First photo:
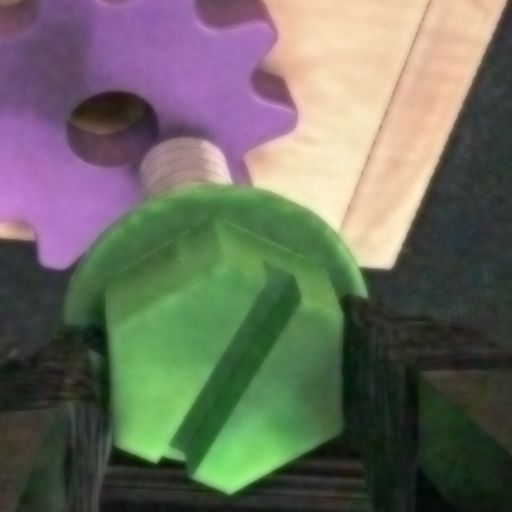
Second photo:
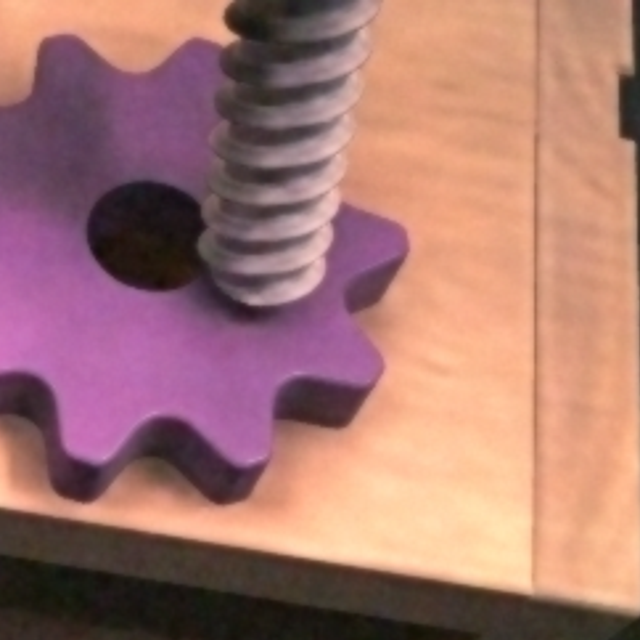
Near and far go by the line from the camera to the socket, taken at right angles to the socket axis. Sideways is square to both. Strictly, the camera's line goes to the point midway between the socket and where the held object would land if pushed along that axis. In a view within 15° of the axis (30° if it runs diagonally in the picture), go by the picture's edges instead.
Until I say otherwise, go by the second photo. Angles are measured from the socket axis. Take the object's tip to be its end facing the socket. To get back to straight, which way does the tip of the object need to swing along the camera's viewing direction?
Away from the camera
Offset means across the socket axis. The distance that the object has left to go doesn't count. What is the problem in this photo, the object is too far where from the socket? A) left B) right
B
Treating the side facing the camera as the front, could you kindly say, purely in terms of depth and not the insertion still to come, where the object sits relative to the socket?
In front of it
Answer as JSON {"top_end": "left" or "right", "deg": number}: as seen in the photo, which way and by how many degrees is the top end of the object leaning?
{"top_end": "left", "deg": 11}
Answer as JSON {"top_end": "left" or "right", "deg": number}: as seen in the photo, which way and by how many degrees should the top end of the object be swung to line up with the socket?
{"top_end": "right", "deg": 11}
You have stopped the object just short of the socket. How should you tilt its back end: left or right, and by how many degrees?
Right, 11°
